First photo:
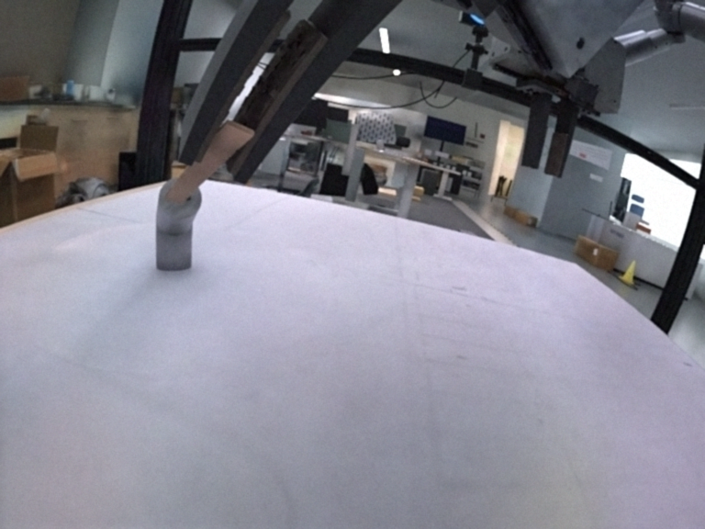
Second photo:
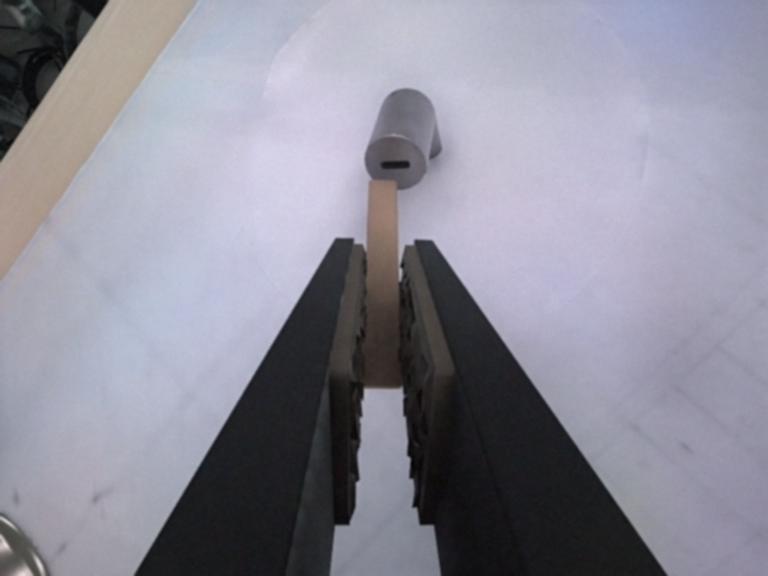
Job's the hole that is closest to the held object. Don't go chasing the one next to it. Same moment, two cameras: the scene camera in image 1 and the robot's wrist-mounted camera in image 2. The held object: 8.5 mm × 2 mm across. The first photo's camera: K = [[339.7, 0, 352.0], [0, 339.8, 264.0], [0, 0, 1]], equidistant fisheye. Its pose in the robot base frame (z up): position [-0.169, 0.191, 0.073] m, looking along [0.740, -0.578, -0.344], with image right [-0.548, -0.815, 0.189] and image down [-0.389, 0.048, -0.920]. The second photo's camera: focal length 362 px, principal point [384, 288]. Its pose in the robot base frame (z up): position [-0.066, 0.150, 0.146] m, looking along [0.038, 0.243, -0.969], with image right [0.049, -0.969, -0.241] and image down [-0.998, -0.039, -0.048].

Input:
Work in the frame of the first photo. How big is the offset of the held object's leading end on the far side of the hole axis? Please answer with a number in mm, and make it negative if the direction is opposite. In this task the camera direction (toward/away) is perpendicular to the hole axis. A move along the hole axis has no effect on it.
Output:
-3.7
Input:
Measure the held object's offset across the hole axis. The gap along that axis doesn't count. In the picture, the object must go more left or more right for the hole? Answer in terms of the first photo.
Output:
More right
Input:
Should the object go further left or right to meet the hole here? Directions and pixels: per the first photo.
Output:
right
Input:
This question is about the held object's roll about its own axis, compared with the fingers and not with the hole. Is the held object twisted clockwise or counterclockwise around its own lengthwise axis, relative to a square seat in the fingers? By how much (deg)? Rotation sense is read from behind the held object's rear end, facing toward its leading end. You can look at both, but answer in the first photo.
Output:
1.5° clockwise
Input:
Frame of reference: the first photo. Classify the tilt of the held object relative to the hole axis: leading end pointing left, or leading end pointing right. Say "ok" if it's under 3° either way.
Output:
Left
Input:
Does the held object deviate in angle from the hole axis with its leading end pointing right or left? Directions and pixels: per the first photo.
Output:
Left
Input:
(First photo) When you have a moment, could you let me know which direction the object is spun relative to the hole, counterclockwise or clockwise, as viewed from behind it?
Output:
Clockwise
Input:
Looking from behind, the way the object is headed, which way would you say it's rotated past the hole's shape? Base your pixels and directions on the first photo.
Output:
Clockwise.
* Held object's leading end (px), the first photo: [173, 200]
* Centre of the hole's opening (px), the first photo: [180, 197]
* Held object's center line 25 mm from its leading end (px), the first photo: [191, 178]
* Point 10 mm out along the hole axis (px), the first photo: [183, 188]
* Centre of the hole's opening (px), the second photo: [395, 165]
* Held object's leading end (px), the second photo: [382, 181]
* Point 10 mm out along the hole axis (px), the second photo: [389, 186]
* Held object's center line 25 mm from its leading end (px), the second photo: [382, 244]
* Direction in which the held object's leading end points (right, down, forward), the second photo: [0.00, -0.83, 0.55]
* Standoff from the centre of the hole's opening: 4.0 mm
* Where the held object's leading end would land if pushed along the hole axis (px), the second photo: [384, 173]
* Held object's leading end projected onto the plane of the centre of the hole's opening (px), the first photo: [172, 203]
